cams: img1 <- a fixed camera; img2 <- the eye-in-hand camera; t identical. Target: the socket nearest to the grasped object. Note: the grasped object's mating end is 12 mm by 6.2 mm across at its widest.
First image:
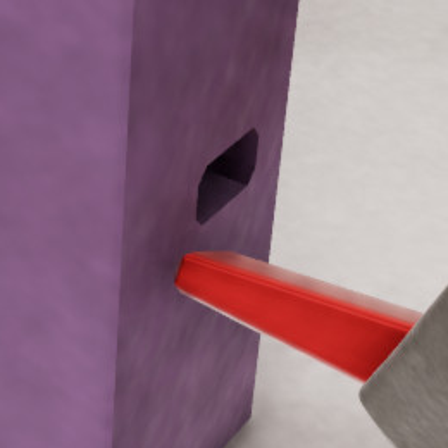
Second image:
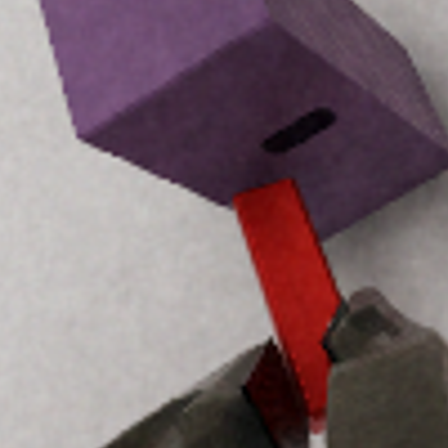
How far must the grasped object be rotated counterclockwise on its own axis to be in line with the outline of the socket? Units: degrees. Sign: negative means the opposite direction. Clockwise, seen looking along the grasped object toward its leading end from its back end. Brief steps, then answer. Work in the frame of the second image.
Across its leading end, its midline runs from (229, 197) to (294, 176)
Matched to the socket, that would run from (234, 202) to (290, 170)
So it's rolled about 29° clockwise
=> +29
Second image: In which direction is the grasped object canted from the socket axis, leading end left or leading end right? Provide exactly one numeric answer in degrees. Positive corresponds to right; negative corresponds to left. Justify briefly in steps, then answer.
Leading end at (262, 186)
30 mm back along its center line: (318, 346)
If it were straight, that would be at (320, 345)
The difference has a component of 2.2 px left
At about 6.18 px/mm, that's 2.2 / 6.18 = 0.4 mm
Its back end leans asin(0.4 / 30) = 1° that way, so its leading end points right
=> +1
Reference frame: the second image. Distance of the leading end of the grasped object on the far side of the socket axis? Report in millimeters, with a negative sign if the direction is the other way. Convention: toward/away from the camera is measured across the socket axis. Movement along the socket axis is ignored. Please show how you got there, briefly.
The second image: leading end at (262, 186), socket at (299, 131)
The first image: leading end at (194, 266), socket at (227, 176)
Let g be the gap along the axis, d the offset away from the second image's camera, and s the offset to the right in the second image
s ≈ -9.5 mm
In the second image it looks 6.4 mm out along the axis: 0.89 g + 0.46 d + 0.01 s = 6.4
In the first image it looks 10.5 mm across the axis (down is positive): 0.97 d - 0.26 s = 10.5
Solving: g = 3.0 mm, d = 8.3 mm
=> +8.3
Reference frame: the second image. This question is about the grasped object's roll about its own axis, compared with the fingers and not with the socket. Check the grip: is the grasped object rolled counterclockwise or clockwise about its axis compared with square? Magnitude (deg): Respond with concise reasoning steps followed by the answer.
Across its leading end, its midline runs from (229, 197) to (294, 176)
Square in the fingers, that would run from (232, 201) to (291, 171)
So it's rolled about 22° clockwise
=> 22° clockwise
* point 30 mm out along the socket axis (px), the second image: (362, 288)
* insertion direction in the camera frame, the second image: [-0.34, -0.75, 0.57]
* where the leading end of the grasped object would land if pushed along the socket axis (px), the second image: (256, 172)
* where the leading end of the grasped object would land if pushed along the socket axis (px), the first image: (170, 257)
